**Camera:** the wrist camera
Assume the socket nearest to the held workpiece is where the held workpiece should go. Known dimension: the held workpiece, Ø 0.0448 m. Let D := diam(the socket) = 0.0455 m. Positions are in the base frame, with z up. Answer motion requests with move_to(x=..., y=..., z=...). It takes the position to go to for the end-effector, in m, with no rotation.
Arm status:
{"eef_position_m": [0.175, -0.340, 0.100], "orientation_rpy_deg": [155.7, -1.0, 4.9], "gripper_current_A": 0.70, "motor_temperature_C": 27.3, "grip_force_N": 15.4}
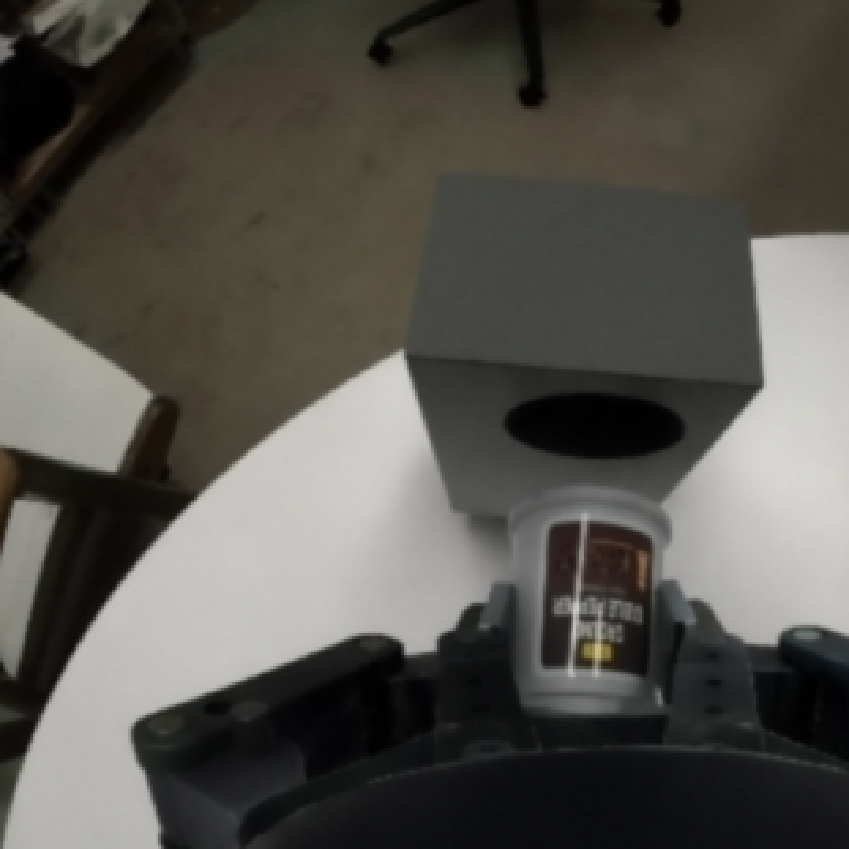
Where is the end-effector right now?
[0.175, -0.340, 0.100]
